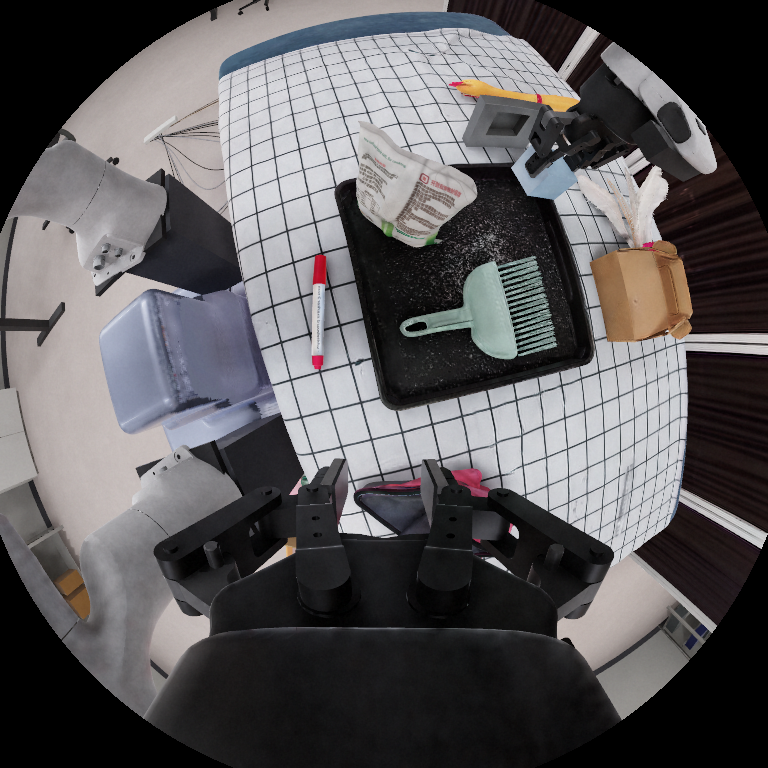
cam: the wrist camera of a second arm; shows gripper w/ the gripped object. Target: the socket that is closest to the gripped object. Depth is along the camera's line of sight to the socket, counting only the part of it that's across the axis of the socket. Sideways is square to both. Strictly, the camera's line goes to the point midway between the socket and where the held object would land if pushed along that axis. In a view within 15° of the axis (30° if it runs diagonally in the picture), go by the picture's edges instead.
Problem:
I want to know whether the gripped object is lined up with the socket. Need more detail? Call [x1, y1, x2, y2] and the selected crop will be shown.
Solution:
[430, 80, 600, 250]
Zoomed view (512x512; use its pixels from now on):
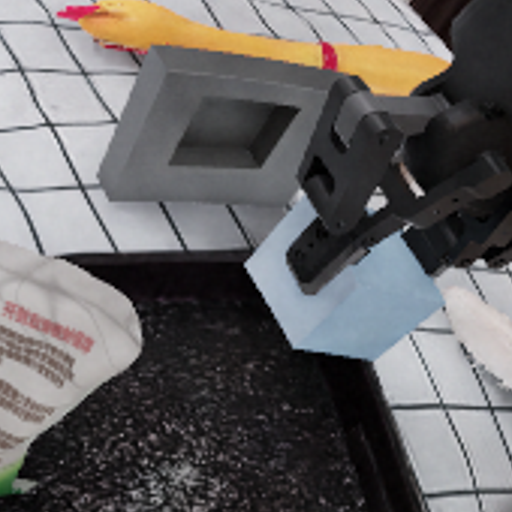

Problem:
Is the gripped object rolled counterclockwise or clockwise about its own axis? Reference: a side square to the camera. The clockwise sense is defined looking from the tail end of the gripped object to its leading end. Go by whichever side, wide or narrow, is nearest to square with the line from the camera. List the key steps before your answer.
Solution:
Across its leading end, its midline runs from [288, 271] to [351, 203]
Square to the camera, that would run from [268, 261] to [369, 216]
So it's rolled about 36° counterclockwise
Answer: Counterclockwise

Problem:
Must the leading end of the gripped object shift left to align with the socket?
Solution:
Yes

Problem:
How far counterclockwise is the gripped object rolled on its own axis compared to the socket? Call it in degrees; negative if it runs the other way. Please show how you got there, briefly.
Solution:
Across its leading end, its midline runs from [288, 271] to [351, 203]
Matched to the socket, that would run from [294, 271] to [345, 202]
So it's rolled about 8° clockwise
Answer: -8

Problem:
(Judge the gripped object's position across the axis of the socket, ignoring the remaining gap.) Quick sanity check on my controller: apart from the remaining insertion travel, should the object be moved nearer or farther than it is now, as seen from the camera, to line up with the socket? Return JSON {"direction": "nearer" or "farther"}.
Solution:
{"direction": "farther"}

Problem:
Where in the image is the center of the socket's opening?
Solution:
[233, 136]

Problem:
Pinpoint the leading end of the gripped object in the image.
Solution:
[318, 238]

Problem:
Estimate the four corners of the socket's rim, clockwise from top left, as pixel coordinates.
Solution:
[203, 95], [301, 107], [258, 172], [166, 166]

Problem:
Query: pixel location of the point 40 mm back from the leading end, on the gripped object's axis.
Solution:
[361, 311]

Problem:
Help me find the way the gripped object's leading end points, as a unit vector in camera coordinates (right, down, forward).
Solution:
[-0.25, -0.97, -0.03]

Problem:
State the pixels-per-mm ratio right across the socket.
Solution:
2.0

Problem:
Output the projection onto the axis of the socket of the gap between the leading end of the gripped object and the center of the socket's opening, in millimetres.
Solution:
74.3 mm

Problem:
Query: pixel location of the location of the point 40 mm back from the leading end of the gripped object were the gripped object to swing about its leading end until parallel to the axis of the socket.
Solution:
[356, 314]

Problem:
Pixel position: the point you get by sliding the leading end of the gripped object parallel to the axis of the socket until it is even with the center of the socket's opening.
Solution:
[248, 117]
